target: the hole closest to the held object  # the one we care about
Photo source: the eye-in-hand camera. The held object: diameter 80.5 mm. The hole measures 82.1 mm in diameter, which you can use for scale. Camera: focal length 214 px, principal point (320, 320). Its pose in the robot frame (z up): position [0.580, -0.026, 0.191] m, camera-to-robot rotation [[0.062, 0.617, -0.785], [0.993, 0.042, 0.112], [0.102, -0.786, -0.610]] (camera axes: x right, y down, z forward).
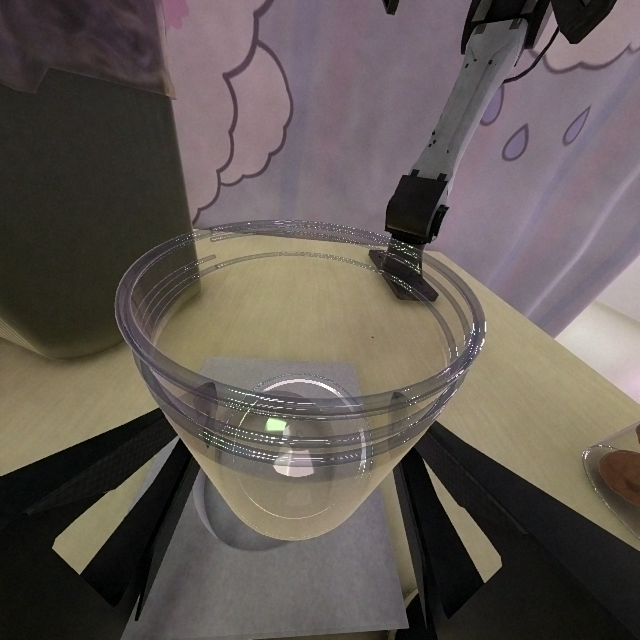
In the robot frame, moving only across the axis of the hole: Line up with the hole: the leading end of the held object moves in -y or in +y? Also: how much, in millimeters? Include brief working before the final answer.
Move right ≈ -16.1 mm, along [-0.07, 1.00, 0.00]
Move away from the camera ≈ 2.3 mm, along [-1.00, -0.07, 0.00]
y: -16.1 × 1.0 + 2.3 × -0.07 = -16.3 mm
=> 16.3 mm -y
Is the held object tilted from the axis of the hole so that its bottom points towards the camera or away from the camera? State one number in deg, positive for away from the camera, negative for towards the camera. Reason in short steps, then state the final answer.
If it were straight, the held object would be seen about 24° from end-on
It's seen about 23° from end-on
Its back end leans 24 - 23 = 1° towards the camera, so its bottom points away from the camera
=> 1
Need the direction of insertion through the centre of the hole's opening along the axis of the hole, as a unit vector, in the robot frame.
[0.00, 0.00, -1.00]
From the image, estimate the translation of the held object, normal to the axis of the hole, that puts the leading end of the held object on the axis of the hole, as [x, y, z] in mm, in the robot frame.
[-1.2, -16.2, 0.0]
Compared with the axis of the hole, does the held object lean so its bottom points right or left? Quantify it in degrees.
0°
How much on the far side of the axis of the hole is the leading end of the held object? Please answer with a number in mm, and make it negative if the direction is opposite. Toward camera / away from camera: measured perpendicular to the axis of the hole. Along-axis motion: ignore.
-2.3
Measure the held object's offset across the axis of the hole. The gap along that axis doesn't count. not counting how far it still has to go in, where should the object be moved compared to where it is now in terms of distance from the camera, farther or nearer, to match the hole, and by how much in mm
farther, 2.3 mm
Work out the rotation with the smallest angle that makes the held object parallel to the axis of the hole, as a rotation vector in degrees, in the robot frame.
[0, -1, 0]
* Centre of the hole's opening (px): (270, 450)
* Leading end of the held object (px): (299, 436)
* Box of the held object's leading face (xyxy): [224, 378, 368, 534]
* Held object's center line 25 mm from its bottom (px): (300, 413)
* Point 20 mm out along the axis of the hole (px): (268, 435)
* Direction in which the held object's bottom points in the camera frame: [-0.10, 0.78, 0.62]
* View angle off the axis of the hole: 21°
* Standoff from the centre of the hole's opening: 20.7 mm
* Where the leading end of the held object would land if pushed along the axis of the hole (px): (297, 451)
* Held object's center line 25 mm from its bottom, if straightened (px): (301, 412)
